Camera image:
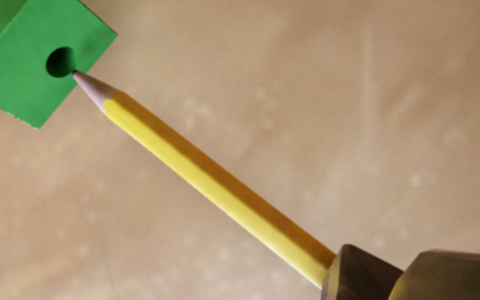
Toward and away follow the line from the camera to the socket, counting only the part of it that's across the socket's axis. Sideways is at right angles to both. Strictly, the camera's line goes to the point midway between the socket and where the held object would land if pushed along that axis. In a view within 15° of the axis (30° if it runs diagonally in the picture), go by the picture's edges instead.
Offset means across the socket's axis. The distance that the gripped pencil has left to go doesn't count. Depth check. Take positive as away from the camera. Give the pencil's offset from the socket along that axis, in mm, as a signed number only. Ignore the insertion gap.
+2
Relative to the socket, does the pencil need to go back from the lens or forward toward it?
Forward toward the lens, 2 mm.
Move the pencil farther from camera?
No
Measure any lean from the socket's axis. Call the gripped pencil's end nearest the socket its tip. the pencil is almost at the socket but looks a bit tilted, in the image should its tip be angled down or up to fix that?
its tip should be angled up.
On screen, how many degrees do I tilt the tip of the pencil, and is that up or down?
4°, up
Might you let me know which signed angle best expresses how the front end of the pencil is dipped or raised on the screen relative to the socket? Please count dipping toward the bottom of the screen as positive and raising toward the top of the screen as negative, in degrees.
+4°
